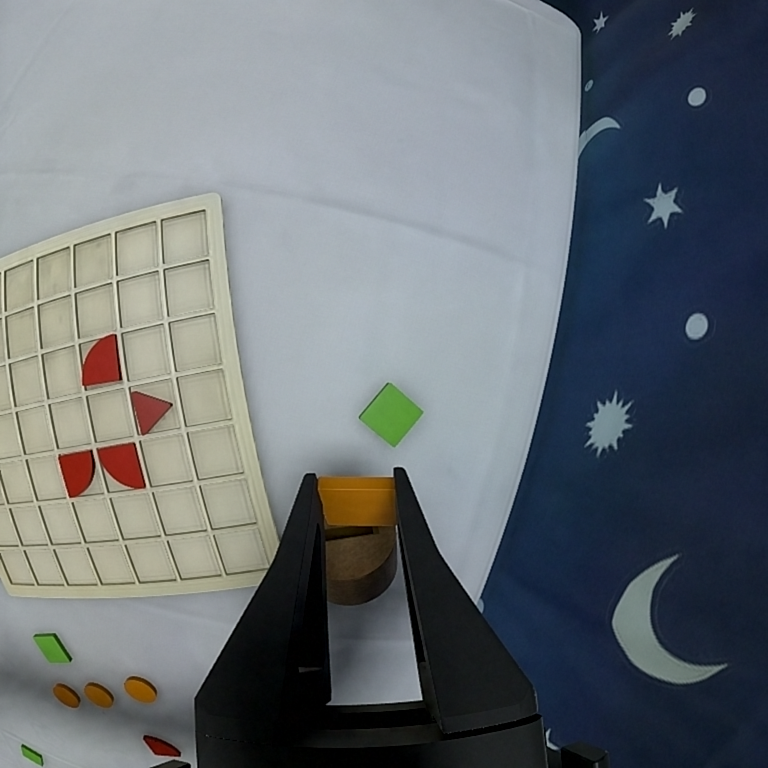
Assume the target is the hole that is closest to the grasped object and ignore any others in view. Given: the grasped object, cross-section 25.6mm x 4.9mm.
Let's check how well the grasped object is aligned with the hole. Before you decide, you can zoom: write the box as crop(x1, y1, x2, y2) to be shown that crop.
crop(260, 430, 460, 630)
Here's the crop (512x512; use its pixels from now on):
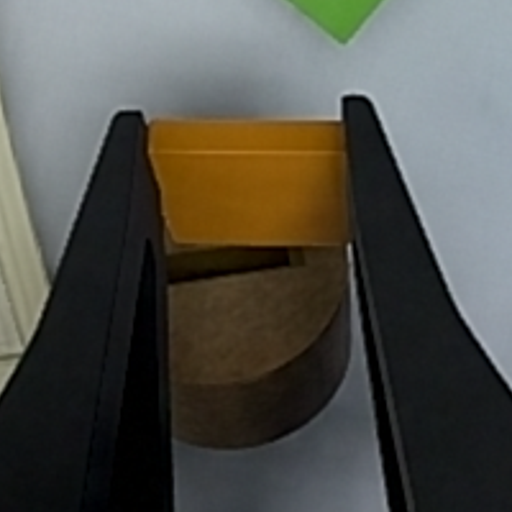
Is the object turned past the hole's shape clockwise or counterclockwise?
clockwise
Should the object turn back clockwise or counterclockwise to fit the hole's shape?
counterclockwise
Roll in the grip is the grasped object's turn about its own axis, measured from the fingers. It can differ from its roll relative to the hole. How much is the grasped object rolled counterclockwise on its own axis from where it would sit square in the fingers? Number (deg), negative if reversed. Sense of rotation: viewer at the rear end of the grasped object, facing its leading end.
-5
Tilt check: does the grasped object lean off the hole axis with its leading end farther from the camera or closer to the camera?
farther
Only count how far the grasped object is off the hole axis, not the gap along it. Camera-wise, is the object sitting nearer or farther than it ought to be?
nearer
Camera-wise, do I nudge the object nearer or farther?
farther
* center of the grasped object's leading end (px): (263, 230)
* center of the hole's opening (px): (211, 263)
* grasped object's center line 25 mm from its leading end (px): (247, 138)
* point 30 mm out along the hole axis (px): (187, 160)
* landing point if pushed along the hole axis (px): (276, 316)
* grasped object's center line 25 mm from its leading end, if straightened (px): (247, 122)
